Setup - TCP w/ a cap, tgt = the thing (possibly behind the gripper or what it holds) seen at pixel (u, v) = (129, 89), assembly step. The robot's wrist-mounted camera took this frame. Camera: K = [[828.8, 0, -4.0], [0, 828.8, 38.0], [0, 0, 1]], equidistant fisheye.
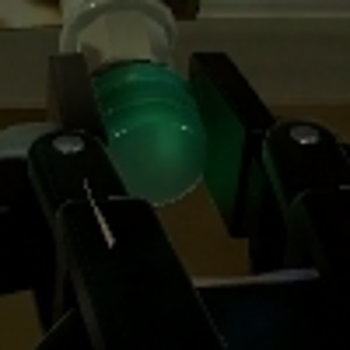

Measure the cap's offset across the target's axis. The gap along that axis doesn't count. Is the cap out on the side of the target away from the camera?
Yes
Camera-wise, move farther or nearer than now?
Nearer
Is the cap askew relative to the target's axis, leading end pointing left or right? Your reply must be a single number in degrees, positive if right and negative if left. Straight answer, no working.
-1
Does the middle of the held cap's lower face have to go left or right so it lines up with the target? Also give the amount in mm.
Left, 0.2 mm
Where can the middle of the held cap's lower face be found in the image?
[134, 109]
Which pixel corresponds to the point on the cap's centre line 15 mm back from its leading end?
[146, 161]
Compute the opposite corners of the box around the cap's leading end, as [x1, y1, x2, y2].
[73, 62, 194, 152]
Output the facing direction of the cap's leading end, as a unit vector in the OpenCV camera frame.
[-0.03, -0.60, 0.80]
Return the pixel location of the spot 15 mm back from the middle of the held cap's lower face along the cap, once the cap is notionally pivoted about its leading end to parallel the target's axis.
[146, 164]
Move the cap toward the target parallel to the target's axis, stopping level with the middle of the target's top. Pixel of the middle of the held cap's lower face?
[133, 103]
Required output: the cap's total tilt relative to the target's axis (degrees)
3°
